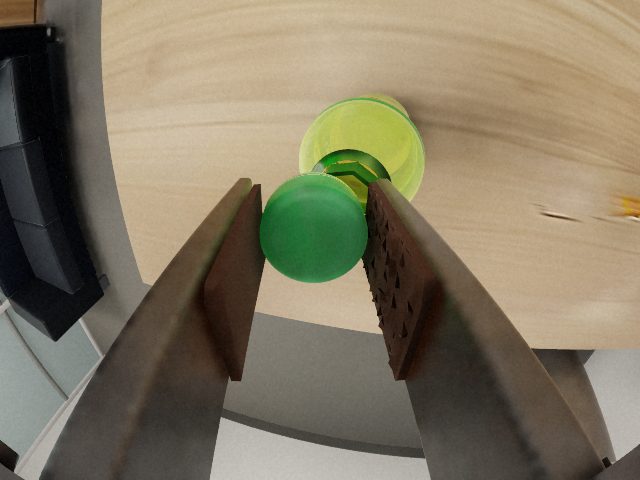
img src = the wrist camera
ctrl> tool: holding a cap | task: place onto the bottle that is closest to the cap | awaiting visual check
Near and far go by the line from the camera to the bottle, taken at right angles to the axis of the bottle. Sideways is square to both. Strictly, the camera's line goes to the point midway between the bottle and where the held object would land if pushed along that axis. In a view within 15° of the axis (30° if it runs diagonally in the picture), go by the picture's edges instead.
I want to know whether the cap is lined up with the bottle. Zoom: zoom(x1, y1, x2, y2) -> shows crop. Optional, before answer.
zoom(210, 120, 410, 320)
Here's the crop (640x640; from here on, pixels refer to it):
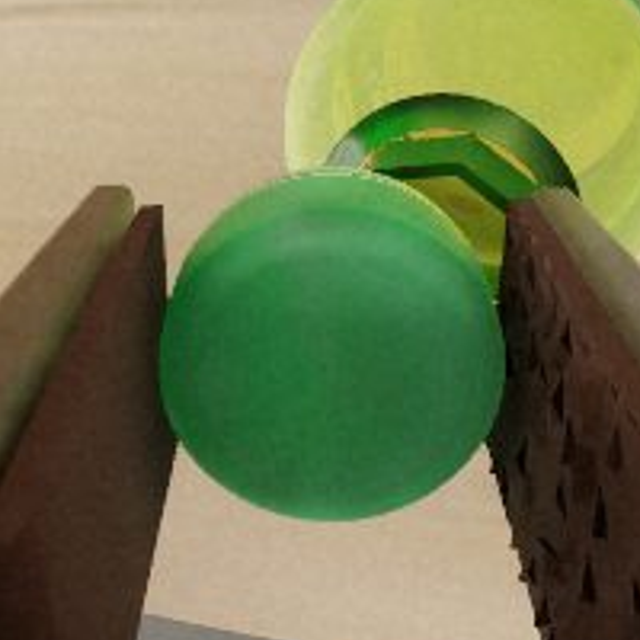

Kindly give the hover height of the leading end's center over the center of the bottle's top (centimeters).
1.12

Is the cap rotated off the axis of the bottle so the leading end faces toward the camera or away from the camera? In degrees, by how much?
7 degrees away

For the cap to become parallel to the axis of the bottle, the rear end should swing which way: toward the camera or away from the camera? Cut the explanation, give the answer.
Away

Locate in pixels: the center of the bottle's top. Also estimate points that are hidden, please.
(429, 271)

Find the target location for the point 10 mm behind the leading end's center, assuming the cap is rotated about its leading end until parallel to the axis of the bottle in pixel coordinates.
(303, 360)

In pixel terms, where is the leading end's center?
(331, 312)

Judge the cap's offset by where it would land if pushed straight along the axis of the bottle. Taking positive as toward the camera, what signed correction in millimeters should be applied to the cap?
+3.5 mm

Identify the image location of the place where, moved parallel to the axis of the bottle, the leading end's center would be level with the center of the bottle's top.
(356, 269)

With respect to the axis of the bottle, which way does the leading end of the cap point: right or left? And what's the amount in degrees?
12 degrees left

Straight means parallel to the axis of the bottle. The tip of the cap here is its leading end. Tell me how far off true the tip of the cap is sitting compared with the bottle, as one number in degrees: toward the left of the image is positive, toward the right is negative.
12°

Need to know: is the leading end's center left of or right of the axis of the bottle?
Left

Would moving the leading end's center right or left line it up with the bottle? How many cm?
0.69 cm right
